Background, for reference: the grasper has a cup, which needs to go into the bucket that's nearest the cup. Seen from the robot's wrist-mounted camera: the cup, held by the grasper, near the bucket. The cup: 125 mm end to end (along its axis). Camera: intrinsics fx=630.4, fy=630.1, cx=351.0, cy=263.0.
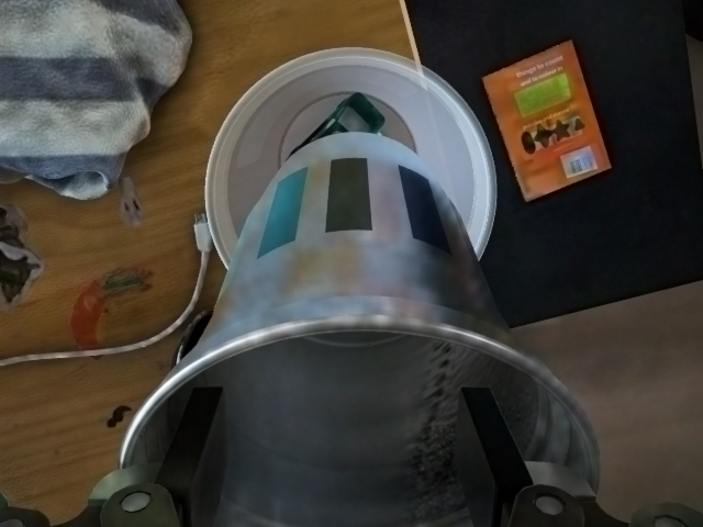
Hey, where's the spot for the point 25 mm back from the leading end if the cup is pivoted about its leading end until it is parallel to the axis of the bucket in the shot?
[353, 226]

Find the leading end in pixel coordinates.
[353, 212]

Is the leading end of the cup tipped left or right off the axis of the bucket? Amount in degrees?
0.4° left

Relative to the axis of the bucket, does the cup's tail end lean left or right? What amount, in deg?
0.4° right

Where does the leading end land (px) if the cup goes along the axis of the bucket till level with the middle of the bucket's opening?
[352, 204]

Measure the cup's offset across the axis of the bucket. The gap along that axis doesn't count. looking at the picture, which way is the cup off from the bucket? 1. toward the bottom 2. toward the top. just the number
1

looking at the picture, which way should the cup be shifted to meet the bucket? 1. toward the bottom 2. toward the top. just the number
2

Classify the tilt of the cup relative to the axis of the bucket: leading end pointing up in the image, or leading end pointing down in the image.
up

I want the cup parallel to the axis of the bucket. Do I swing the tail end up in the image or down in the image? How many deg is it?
18.4° up

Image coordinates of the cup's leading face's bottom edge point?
[352, 283]

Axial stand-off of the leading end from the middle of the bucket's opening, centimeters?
Unclear from nearly end-on: about 1.10 to 3.70 cm. A look from the side would settle it.

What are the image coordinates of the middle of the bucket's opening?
[351, 200]

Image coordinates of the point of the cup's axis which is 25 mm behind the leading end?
[354, 248]

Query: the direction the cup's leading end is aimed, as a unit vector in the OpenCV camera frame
[-0.02, -0.55, 0.84]
